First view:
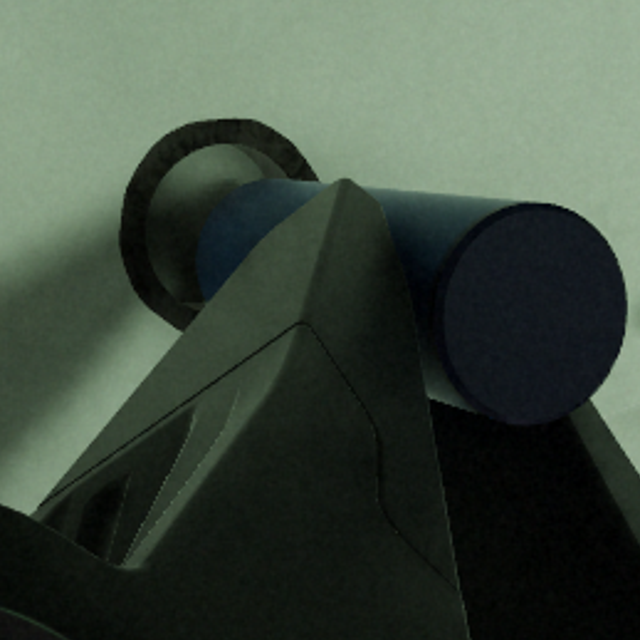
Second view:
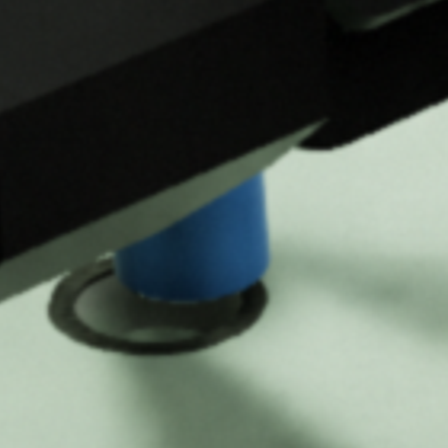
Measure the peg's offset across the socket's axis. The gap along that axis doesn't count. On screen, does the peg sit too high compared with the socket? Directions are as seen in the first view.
No
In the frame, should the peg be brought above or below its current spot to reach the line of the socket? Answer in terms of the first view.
Above
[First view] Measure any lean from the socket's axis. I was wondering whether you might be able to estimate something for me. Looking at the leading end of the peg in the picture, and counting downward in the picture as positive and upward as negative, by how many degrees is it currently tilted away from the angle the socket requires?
+3°
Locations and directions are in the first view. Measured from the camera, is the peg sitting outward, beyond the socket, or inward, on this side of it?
Outward
